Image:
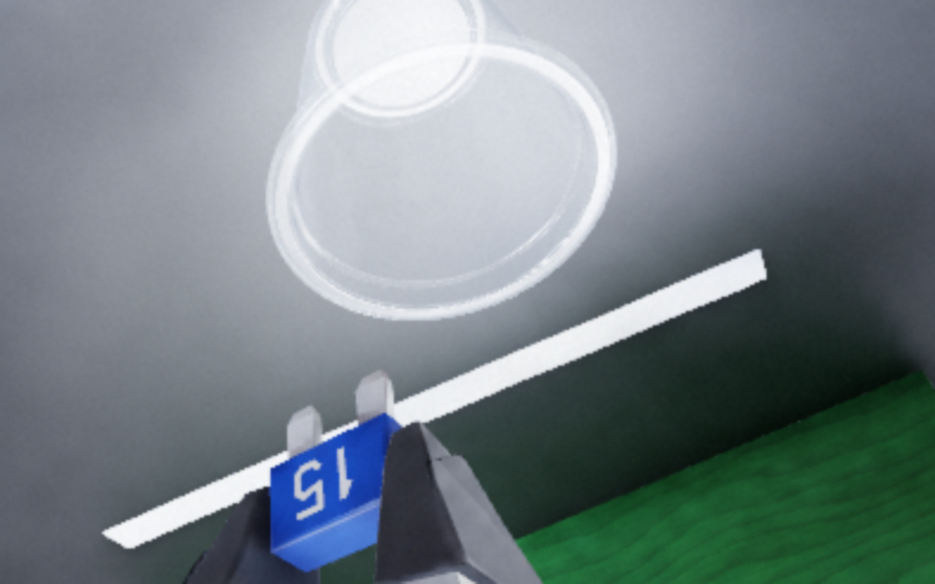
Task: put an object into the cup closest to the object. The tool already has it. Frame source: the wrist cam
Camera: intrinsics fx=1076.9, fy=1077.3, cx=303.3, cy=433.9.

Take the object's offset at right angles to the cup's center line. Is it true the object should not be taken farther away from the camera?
Yes
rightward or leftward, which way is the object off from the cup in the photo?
leftward
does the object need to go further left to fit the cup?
no
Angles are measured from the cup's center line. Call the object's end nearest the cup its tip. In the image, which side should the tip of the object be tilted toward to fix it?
Left
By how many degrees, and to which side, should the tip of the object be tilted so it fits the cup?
4° to the left
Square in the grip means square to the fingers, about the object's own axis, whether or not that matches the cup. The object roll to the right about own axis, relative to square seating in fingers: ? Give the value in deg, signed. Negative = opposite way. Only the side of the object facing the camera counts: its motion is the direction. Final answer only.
0
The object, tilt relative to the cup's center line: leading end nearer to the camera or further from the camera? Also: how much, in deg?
Nearer, 2 deg
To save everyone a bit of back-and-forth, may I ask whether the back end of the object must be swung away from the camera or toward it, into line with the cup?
Toward
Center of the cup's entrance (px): [442, 197]
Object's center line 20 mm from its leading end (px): [345, 513]
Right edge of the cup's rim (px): [593, 164]
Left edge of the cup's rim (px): [295, 230]
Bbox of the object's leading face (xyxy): [289, 365, 387, 417]
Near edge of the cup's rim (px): [425, 66]
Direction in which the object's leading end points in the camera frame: [-0.03, -0.80, 0.60]
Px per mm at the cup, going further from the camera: 6.3
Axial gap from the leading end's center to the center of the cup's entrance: 6.6 mm
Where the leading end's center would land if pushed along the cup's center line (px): [331, 357]
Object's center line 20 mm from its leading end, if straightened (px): [354, 509]
